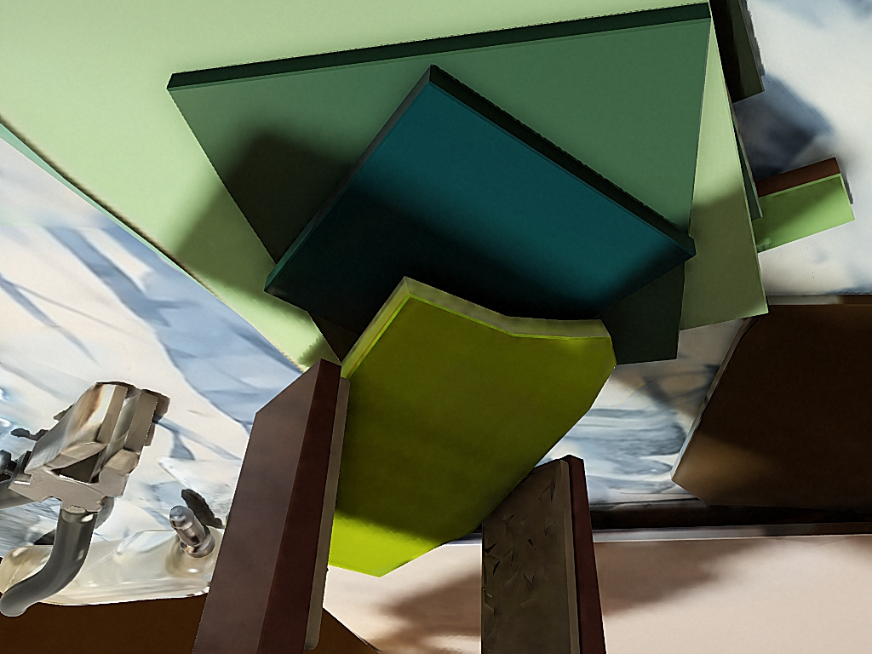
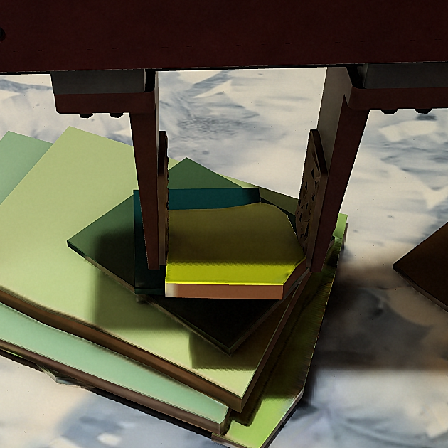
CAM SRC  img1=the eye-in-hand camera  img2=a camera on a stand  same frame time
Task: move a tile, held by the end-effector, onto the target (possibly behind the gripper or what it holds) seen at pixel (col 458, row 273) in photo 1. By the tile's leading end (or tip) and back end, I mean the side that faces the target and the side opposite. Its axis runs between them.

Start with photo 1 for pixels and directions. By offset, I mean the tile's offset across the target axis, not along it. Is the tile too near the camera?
No
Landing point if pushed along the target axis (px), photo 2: (230, 282)
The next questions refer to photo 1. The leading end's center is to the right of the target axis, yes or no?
No
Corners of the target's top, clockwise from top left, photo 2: (133, 188), (260, 186), (274, 291), (125, 290)
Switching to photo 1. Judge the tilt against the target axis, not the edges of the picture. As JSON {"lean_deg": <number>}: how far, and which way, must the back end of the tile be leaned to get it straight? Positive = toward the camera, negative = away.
{"lean_deg": -18}
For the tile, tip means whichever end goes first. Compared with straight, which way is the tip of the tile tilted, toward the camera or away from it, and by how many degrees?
Away from the camera, 18°
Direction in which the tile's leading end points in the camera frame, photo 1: [-0.17, -0.60, 0.78]
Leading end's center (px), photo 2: (231, 250)
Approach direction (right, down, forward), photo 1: [0.07, -0.82, 0.57]
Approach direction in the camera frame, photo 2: [0.11, 0.72, 0.68]
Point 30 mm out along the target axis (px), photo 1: (447, 440)
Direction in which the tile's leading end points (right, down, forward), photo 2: [0.05, 0.93, 0.36]
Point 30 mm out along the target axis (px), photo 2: (197, 174)
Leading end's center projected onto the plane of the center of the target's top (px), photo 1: (429, 355)
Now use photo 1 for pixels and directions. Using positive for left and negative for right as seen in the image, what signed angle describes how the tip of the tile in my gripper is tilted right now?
13°
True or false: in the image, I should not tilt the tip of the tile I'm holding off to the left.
True
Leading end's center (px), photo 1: (423, 431)
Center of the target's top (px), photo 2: (196, 235)
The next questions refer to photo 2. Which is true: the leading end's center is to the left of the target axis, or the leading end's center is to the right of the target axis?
Right
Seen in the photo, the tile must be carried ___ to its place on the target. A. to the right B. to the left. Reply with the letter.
B
